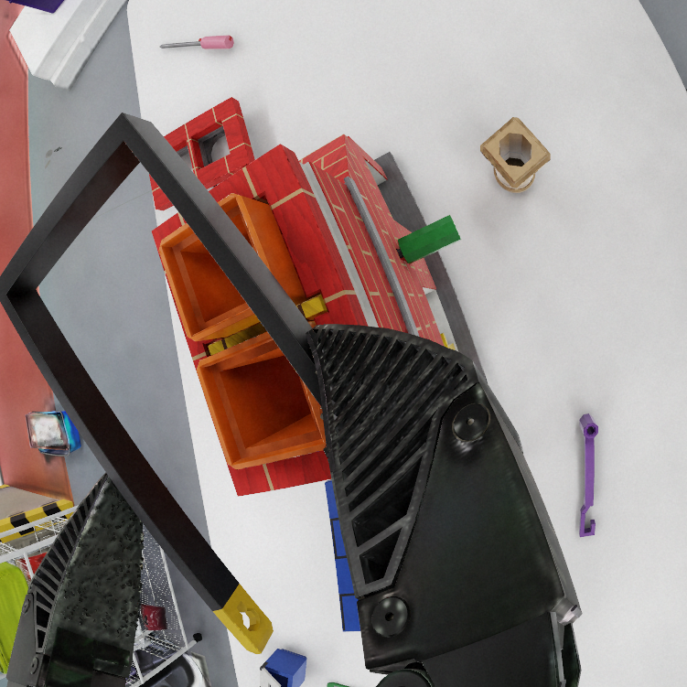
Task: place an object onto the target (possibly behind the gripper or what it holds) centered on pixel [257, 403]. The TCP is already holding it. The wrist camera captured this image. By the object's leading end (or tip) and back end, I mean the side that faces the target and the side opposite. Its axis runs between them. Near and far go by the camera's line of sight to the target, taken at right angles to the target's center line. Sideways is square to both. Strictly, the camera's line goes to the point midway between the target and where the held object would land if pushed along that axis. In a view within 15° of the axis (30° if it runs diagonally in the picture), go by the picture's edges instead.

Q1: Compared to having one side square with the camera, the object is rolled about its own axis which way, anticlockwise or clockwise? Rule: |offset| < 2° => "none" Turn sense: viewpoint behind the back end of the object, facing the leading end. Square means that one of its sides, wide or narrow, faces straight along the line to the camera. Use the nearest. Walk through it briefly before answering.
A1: Across its leading end, its midline runs from [76, 210] to [358, 606]
Square to the camera, that would run from [65, 225] to [377, 599]
So it's rolled about 5° clockwise
=> Clockwise
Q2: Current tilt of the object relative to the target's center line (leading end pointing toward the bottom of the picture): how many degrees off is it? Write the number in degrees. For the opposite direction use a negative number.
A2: -11
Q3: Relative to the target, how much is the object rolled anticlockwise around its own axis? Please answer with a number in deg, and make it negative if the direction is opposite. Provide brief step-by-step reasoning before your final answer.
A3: Across its leading end, its midline runs from [76, 210] to [358, 606]
Matched to the target, that would run from [110, 176] to [311, 615]
So it's rolled about 13° anticlockwise
=> +13
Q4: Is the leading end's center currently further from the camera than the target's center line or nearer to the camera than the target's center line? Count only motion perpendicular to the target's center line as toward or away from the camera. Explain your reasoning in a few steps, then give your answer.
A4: Leading end at [217, 415], target at [257, 403]
Gap along the axis ≈ 25.7 mm
Pushed straight on, it lands at [263, 399]
Its miss has a component of 6.6 px nearer to the camera
Scale that way ≈ 2.53 px/mm
Offset = 6.6 / 2.53 = 2.6 mm
=> Nearer
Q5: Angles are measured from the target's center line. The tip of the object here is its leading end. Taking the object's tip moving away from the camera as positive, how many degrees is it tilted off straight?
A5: 6°
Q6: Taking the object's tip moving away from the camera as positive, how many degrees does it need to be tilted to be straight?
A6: -6°
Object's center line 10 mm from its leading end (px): [201, 428]
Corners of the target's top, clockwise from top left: [192, 362], [289, 320], [333, 449], [228, 472]
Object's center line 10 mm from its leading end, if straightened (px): [196, 423]
